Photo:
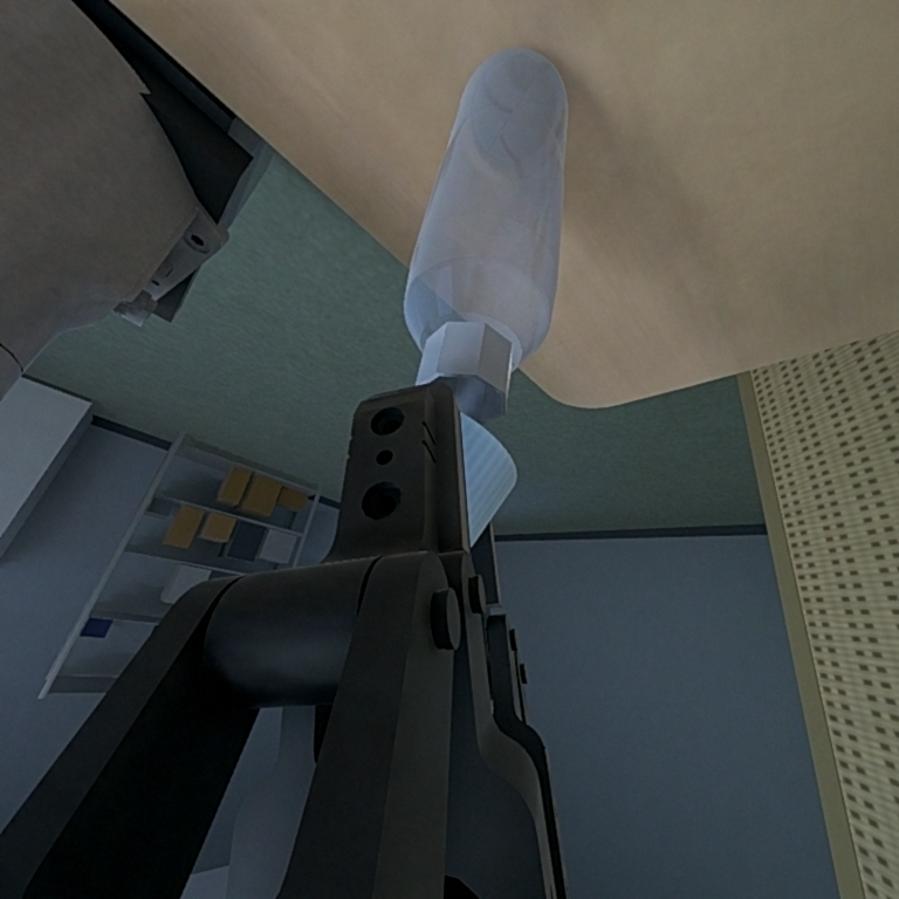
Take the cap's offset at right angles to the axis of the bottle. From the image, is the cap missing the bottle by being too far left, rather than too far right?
No
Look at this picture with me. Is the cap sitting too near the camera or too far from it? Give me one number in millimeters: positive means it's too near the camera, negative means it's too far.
+6.4 mm
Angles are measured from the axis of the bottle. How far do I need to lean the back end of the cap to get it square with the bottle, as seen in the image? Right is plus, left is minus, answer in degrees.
25°
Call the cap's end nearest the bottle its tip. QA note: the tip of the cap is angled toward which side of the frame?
Right
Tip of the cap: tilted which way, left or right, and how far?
25° to the right
